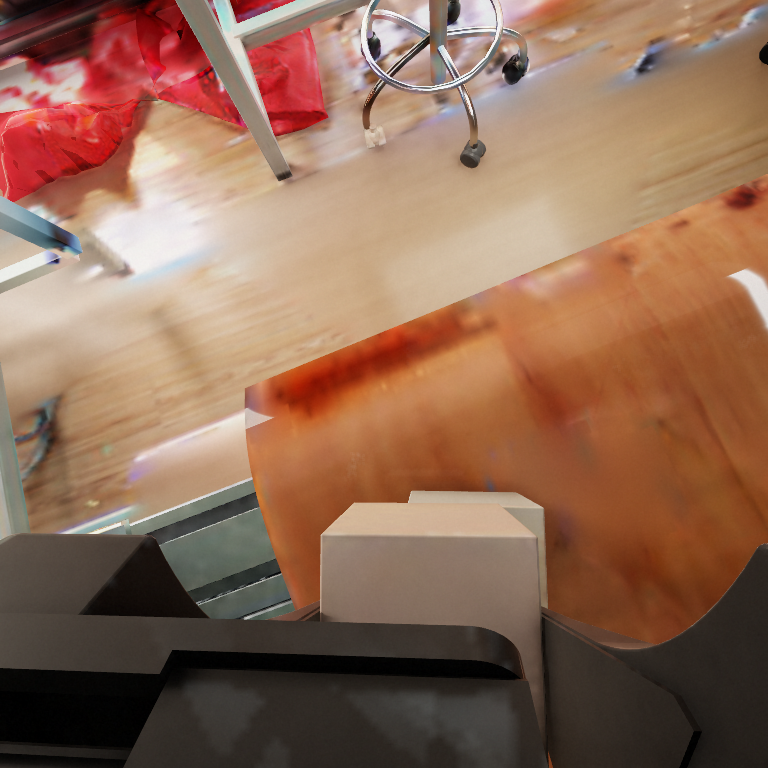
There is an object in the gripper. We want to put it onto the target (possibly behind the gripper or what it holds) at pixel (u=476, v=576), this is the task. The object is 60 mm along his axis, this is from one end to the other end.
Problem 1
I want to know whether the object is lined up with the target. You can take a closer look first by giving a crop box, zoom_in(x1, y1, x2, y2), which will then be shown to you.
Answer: zoom_in(200, 318, 650, 768)
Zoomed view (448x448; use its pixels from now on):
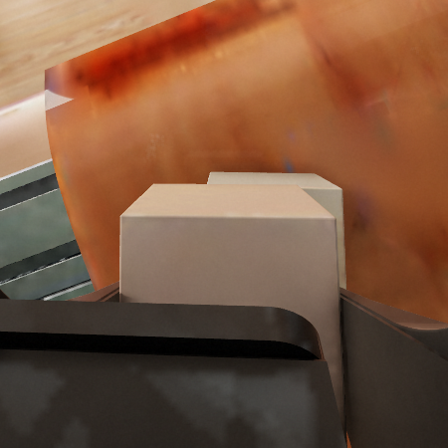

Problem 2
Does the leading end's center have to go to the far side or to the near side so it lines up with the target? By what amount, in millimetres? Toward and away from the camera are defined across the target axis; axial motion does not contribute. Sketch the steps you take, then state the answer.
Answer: Leading end at [225, 259], target at [274, 257]
Gap along the axis ≈ 15.4 mm
Pushed straight on, it lands at [225, 248]
Its miss has a component of 17.4 px to the near side
Scale that way ≈ 2.44 px/mm
Offset = 17.4 / 2.44 = 7.1 mm
Answer: far side, 7.1 mm
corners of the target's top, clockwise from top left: [205, 185], [343, 188], [349, 335], [205, 328]
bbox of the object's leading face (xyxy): [152, 183, 303, 340]
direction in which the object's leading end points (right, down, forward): [0.08, 0.12, 0.99]
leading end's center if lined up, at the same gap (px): [279, 269]
